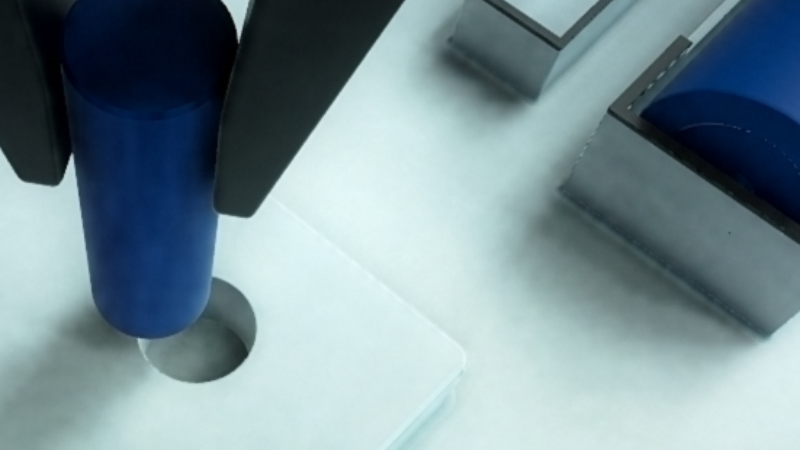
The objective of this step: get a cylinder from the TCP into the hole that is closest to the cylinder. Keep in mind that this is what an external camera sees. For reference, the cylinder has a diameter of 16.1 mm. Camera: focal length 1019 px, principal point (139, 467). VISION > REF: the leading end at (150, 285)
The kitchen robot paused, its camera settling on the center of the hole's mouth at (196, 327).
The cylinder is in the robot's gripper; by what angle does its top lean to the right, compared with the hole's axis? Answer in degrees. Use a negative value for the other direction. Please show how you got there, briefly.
Leading end at (150, 285)
30 mm back along its center line: (149, 160)
If it were straight, that would be at (139, 150)
The difference has a component of 10.1 px to the right
At about 9.3 px/mm, that's 10.1 / 9.3 = 1.1 mm
Its top leans asin(1.1 / 30) = 2° that way, so its leading end points to the left
Final answer: 2
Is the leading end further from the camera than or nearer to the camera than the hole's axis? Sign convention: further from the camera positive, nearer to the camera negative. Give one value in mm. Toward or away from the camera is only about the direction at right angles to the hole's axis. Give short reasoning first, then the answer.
Leading end at (150, 285), hole at (196, 327)
Gap along the axis ≈ 8.0 mm
Pushed straight in, it lands at (153, 312)
Its miss has a component of 16.9 px further from the camera
Scale that way ≈ 6.33 px/mm
Offset = 16.9 / 6.33 = 2.7 mm
Final answer: 2.7
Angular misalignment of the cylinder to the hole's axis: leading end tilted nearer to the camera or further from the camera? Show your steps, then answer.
If it were straight, the cylinder would be seen about 29° from end-on
It's seen about 26° from end-on
Its top leans 29 - 26 = 3° nearer to the camera, so its leading end points further from the camera
Final answer: Further
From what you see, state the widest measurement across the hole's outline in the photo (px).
119 px
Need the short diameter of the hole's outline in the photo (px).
106 px
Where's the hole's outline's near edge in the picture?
(199, 382)
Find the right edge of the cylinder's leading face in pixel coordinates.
(210, 283)
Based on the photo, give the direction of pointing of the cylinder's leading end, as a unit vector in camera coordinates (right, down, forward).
[0.02, 0.28, 0.96]
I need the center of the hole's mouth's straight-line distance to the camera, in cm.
14.6 cm
